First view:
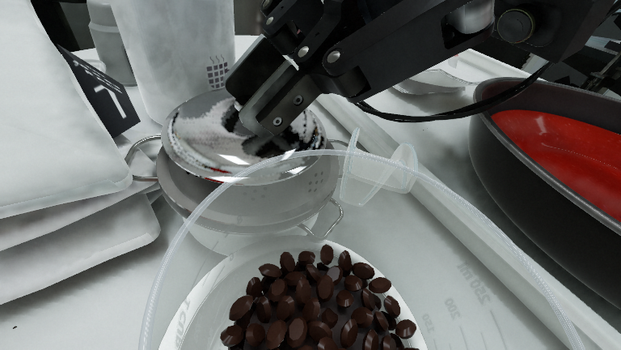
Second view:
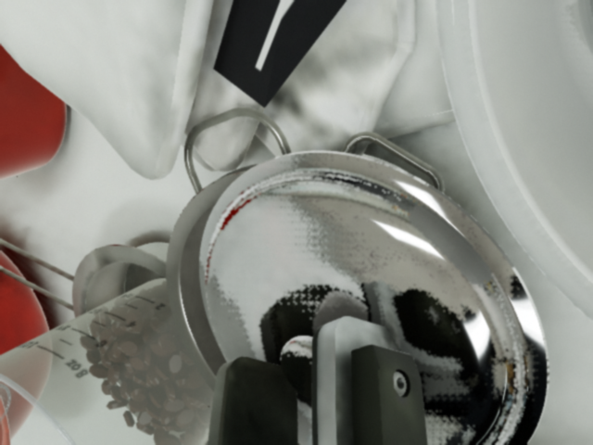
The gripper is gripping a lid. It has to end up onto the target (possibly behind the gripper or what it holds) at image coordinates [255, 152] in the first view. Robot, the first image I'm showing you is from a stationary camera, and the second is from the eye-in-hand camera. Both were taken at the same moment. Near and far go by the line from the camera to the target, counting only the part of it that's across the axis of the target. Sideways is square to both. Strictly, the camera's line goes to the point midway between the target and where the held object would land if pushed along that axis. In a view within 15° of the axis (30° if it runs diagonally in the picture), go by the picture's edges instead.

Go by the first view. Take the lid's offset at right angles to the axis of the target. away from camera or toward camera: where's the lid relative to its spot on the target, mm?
away from camera, 20 mm
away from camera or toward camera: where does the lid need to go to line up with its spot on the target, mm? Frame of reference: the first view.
toward camera, 20 mm
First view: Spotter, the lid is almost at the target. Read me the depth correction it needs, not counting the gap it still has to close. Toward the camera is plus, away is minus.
+20 mm
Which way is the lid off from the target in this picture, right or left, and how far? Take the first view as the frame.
Left, 3 mm
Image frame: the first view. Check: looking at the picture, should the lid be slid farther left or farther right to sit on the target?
Farther right
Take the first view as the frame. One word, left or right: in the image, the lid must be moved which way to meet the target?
right
